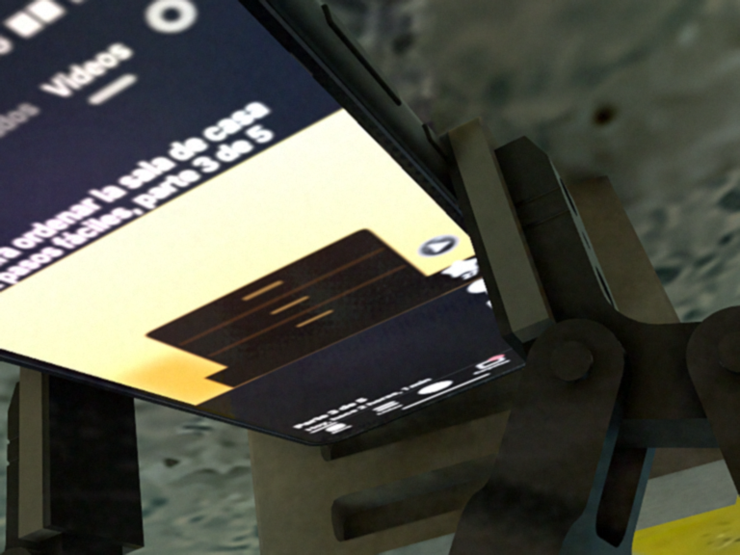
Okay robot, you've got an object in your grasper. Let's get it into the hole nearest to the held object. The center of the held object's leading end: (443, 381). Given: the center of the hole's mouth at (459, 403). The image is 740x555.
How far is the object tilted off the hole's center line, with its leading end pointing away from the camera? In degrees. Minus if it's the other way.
+13
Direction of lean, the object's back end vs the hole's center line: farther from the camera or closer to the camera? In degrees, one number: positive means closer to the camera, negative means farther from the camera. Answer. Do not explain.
+13
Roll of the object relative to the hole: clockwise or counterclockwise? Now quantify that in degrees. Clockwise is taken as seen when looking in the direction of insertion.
0°
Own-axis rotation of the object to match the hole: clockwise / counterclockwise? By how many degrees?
0°
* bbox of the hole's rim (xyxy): [316, 344, 610, 462]
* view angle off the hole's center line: 29°
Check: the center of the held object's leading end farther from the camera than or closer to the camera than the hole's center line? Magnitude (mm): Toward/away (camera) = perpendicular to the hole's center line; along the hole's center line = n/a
1.1 mm farther
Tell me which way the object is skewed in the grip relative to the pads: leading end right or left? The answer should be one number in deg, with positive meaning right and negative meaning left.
0
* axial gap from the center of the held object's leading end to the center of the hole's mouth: 11.3 mm
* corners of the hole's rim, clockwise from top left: (316, 424), (595, 344), (610, 381), (322, 462)
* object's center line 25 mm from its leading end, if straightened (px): (425, 328)
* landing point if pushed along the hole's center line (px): (451, 402)
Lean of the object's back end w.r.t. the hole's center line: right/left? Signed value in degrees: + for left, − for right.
+16
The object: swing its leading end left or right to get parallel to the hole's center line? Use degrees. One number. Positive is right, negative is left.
-16
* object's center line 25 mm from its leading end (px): (405, 359)
